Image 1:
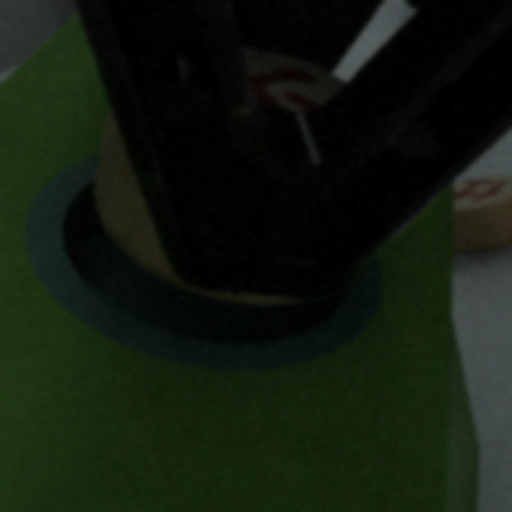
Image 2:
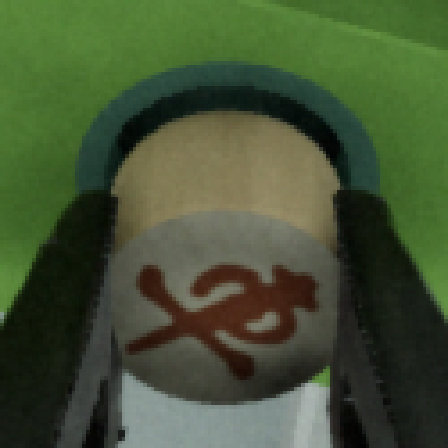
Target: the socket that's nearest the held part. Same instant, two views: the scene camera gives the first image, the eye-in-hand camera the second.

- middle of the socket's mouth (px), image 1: [213, 241]
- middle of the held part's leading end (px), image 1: [228, 219]
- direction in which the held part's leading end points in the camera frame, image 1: [-0.31, 0.76, 0.57]
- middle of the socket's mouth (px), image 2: [227, 182]
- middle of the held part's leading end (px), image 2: [226, 199]
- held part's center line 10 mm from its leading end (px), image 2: [224, 288]
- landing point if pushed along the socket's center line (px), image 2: [227, 176]
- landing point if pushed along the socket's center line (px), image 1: [223, 242]

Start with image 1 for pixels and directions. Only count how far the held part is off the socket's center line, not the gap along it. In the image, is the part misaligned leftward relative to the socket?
No

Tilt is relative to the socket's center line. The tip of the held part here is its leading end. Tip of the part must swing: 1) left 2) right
2

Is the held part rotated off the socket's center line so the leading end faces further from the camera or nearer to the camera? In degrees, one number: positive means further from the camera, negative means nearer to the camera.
0

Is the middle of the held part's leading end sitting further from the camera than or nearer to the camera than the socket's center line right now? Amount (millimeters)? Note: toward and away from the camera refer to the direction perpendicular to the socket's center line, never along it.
0 mm
